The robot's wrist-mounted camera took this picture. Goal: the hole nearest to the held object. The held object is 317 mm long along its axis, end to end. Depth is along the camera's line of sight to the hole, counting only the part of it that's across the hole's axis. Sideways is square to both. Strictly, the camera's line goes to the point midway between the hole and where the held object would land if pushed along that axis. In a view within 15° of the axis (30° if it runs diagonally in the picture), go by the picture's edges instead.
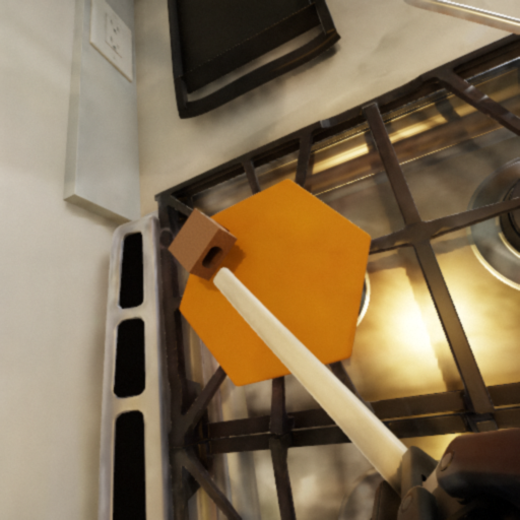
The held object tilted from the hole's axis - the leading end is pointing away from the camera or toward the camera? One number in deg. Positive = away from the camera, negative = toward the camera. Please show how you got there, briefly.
If it were straight, the held object would be seen about 44° from end-on
It's seen about 43° from end-on
Its rear end leans 44 - 43 = 1° toward the camera, so its leading end points away from the camera
Answer: 1
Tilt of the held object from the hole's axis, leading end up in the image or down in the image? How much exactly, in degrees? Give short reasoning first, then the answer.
Leading end at [219, 274]
50 mm back along its center line: [255, 312]
If it were straight, that would be at [256, 312]
The difference has a component of 1.4 px down in the image
At about 1.54 px/mm, that's 1.4 / 1.54 = 0.9 mm
Its rear end leans asin(0.9 / 50) = 1° that way, so its leading end points up in the image
Answer: 1° up
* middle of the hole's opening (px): [212, 257]
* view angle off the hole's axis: 41°
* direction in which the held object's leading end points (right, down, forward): [-0.55, -0.46, 0.69]
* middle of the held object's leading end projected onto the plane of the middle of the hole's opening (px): [207, 262]
